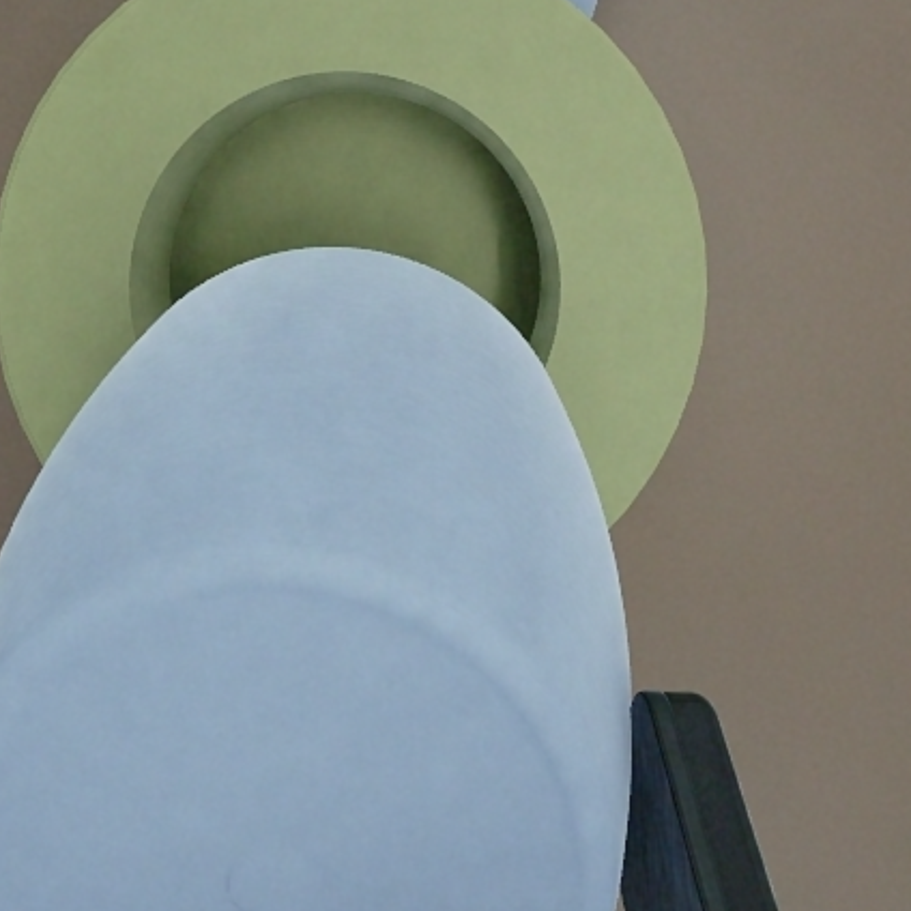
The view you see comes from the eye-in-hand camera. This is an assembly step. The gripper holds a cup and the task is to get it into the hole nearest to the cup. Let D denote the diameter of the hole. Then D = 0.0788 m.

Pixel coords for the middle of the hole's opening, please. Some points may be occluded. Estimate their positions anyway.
(342, 289)
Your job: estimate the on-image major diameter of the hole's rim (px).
432 px
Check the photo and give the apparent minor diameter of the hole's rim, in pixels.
427 px
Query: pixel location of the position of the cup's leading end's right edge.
(575, 487)
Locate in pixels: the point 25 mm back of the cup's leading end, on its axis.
(324, 537)
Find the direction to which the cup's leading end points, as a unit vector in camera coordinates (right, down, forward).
[0.04, -0.14, 0.99]
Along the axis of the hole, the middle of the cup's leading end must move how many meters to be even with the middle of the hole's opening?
Can't tell exactly when looking along the axis: roughly 0.0180 to 0.0410 m. A look from the side would settle it.
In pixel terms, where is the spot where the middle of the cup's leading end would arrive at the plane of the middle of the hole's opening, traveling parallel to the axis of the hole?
(343, 454)
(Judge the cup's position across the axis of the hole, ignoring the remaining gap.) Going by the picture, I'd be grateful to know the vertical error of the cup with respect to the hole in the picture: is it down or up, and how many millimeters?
Down, 30.4 mm
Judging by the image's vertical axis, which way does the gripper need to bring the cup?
Up
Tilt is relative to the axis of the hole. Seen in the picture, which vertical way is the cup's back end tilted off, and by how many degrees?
Down, 4°
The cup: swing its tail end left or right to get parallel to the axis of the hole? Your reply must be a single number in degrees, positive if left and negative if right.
1
